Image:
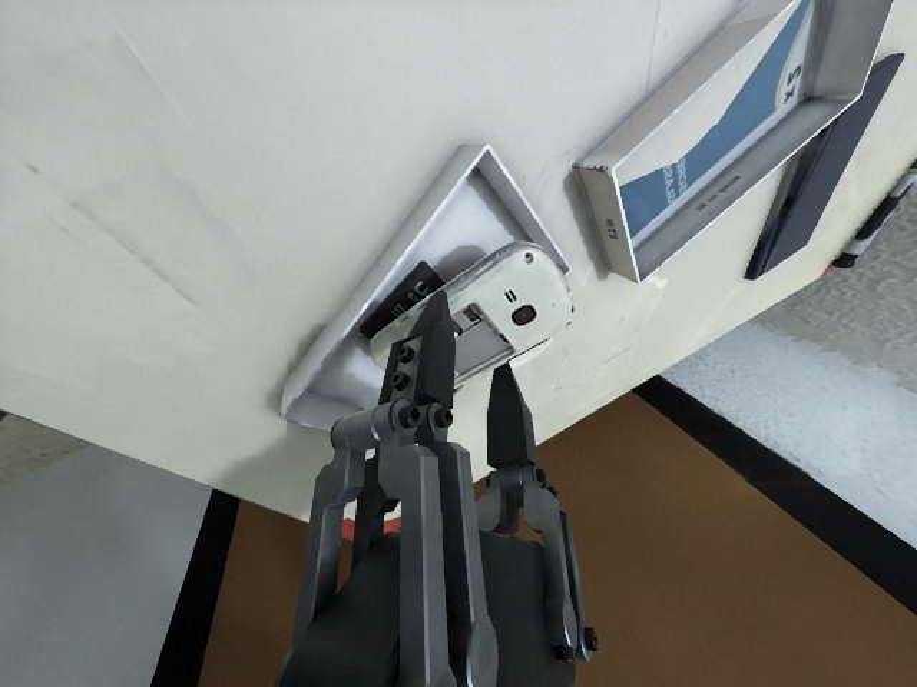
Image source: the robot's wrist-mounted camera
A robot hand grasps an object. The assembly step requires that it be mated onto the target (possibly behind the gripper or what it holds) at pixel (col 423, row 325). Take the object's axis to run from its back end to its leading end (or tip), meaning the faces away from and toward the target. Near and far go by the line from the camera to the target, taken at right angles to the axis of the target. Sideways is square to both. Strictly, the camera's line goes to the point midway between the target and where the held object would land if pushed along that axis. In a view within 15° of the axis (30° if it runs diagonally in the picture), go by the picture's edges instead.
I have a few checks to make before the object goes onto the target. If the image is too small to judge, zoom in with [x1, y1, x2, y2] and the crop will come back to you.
[410, 190, 710, 490]
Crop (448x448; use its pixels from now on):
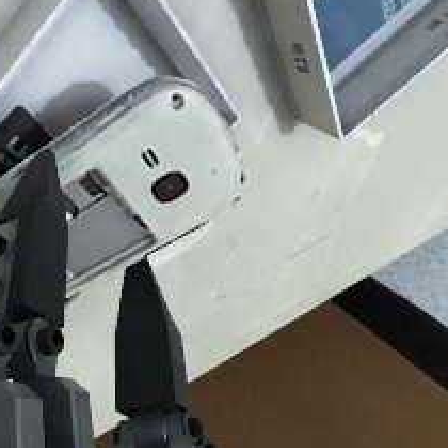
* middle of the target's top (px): x=20, y=202
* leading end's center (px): x=88, y=199
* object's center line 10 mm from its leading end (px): x=92, y=217
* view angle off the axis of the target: 34.8 degrees
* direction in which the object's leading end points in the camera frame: [-0.14, -0.69, 0.71]
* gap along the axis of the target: 18.1 mm
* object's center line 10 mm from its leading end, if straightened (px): x=99, y=214
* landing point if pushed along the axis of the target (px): x=69, y=177
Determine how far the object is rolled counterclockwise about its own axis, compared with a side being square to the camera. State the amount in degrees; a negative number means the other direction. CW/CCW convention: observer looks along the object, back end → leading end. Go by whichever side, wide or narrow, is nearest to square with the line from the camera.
22.4
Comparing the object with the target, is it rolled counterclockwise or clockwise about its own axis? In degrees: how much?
0.4 degrees clockwise
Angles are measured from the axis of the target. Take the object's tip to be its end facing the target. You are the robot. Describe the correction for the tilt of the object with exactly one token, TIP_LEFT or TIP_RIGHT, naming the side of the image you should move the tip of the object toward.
TIP_LEFT
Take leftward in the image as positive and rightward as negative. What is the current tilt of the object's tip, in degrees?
-15.7°
